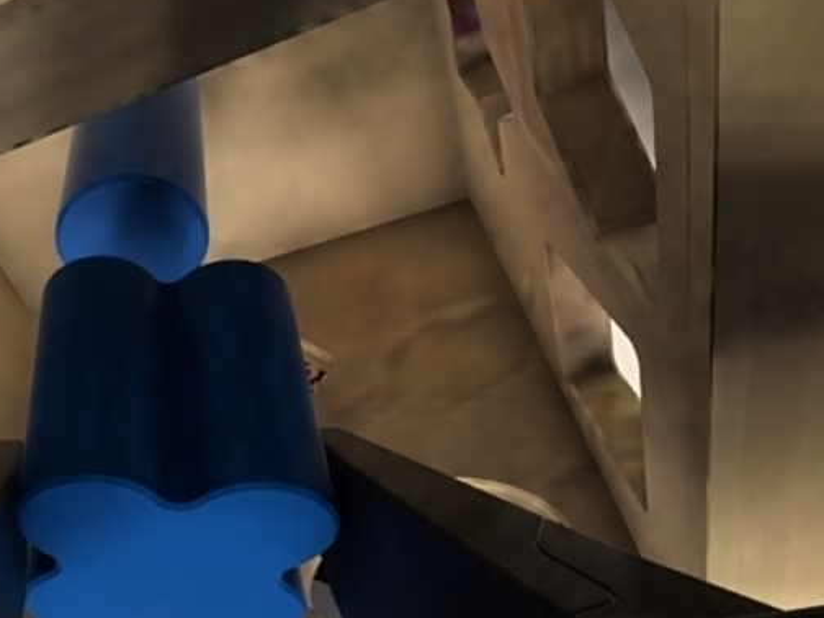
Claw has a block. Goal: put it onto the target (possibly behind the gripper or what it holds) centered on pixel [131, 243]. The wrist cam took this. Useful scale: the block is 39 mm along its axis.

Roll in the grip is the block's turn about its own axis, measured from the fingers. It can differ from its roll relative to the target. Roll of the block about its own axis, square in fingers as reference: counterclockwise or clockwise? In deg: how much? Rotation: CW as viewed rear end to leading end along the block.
Clockwise, 3 degrees
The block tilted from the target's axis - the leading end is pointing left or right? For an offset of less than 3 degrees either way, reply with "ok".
ok
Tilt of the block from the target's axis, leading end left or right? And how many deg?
Left, 2 degrees
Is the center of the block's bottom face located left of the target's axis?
No
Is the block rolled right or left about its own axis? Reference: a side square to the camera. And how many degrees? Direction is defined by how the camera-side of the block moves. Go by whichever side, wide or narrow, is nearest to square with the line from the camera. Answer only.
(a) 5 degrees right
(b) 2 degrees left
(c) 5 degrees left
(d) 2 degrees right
a
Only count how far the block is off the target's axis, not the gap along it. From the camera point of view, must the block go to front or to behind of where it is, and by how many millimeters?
To behind, 3 mm
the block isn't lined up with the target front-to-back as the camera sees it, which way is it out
forward, toward the camera
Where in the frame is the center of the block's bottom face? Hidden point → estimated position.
(160, 347)
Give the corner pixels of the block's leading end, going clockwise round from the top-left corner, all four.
(40, 251), (301, 258), (261, 427), (46, 419)
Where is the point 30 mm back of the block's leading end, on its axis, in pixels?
(166, 508)
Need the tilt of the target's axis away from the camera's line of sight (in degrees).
37 degrees
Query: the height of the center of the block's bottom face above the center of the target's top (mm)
31 mm
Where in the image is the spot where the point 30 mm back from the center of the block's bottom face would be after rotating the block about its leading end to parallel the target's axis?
(159, 507)
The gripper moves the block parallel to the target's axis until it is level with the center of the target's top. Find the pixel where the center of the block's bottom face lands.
(160, 229)
